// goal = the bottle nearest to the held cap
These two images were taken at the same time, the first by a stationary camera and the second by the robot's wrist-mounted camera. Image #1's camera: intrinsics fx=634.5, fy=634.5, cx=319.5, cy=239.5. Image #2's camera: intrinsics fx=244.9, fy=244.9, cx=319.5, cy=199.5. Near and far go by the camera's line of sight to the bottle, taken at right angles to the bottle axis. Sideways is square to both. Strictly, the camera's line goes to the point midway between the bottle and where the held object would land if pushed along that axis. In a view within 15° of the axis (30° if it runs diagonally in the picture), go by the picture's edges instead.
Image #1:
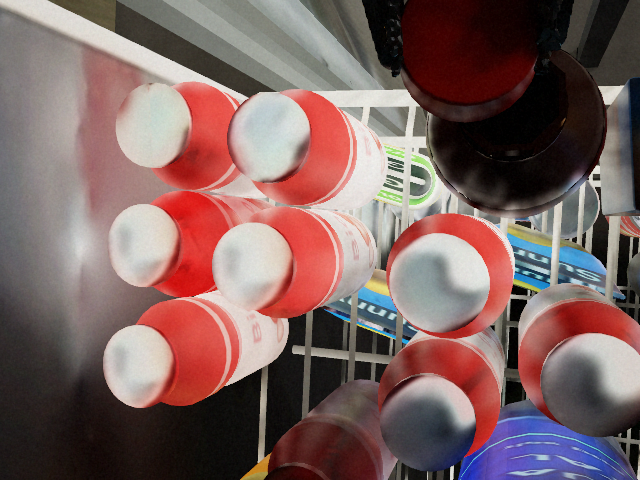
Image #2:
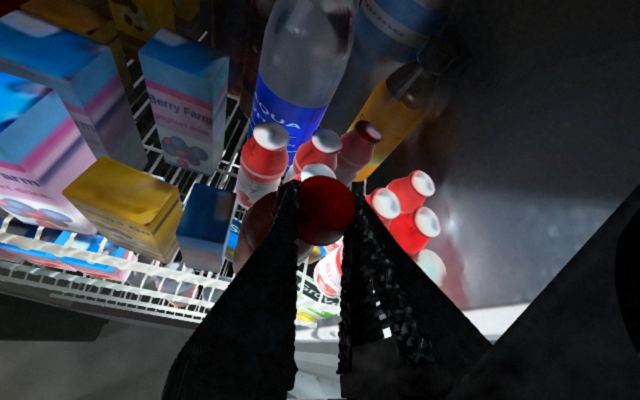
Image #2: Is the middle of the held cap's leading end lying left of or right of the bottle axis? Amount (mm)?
12.9 mm right
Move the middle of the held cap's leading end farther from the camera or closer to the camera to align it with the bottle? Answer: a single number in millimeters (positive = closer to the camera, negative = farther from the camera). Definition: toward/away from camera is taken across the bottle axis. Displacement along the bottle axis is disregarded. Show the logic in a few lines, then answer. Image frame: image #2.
Lower end at (317, 216), bottle at (299, 198)
Gap along the axis ≈ 4.5 mm
Pushed straight on, it lands at (314, 220)
Its miss has a component of 9.1 px closer to the camera
Scale that way ≈ 1.63 px/mm
Offset = 9.1 / 1.63 = 5.6 mm
Answer: -5.6
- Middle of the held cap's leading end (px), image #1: (467, 52)
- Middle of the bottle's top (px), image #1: (511, 100)
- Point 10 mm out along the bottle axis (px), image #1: (511, 91)
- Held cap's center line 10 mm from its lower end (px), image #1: (467, 41)
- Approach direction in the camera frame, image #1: [0.30, -0.02, 0.95]
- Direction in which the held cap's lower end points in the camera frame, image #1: [0.22, -0.04, 0.98]
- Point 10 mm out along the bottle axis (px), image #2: (305, 188)
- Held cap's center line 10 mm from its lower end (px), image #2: (323, 206)
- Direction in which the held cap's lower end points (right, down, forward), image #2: [-0.28, 0.51, 0.81]
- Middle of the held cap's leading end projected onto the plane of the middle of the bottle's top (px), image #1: (468, 58)
